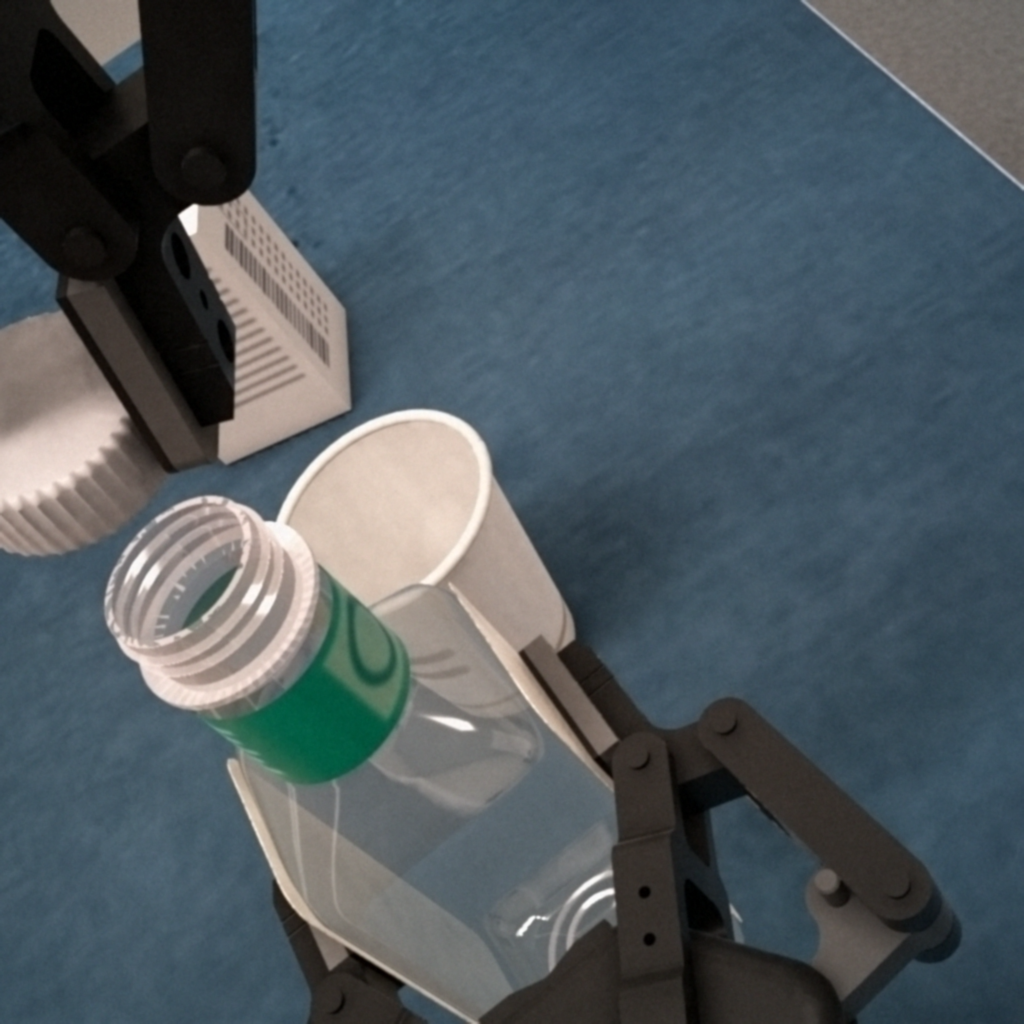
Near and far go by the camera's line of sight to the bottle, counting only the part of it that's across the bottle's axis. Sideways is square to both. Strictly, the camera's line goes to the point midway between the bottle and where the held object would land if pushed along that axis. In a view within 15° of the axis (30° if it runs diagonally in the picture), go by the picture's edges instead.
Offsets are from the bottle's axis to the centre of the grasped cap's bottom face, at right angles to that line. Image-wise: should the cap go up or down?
Down
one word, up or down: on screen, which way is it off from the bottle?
up
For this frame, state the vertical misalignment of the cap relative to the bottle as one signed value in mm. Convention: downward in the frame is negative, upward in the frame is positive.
+3 mm
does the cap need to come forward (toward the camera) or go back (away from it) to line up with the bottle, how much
back, 2 mm
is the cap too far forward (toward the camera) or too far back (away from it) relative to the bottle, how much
too far forward, 2 mm
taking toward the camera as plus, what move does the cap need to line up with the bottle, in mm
-2 mm
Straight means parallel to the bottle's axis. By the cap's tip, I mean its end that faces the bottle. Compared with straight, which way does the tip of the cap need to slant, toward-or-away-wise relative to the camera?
Toward the camera
